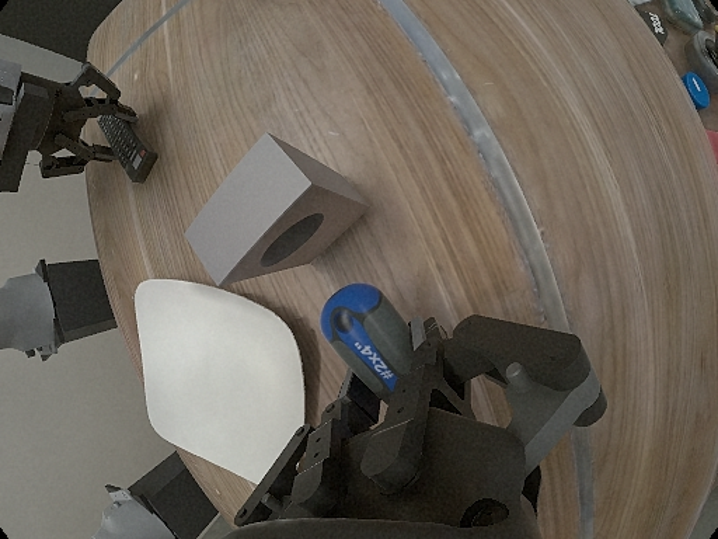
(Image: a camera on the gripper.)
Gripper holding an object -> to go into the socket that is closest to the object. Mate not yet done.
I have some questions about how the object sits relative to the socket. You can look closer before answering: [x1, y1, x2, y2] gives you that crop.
[240, 130, 510, 400]
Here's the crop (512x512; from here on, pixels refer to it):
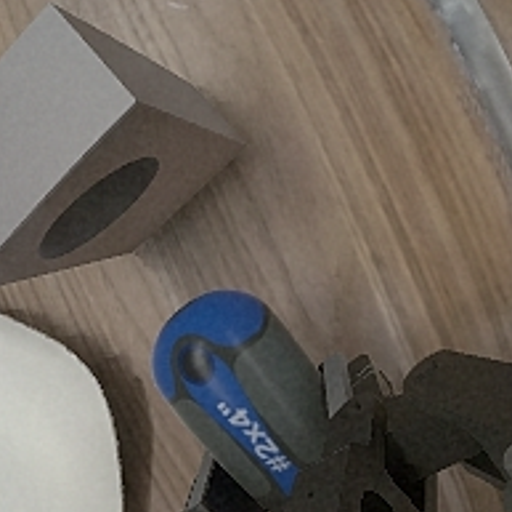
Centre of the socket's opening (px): [99, 209]
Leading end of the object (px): [181, 307]
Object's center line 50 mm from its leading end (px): [296, 451]
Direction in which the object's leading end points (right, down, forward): [-0.62, -0.77, 0.11]
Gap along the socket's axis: 36.2 mm
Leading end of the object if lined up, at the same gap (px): [180, 309]
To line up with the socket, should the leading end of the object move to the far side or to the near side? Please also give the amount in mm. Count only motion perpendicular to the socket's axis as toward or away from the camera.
Hard to tell from this view: somewhere between 6.0 mm to the near side and 6.0 mm to the far side. I'd look again from closer, or from another side.
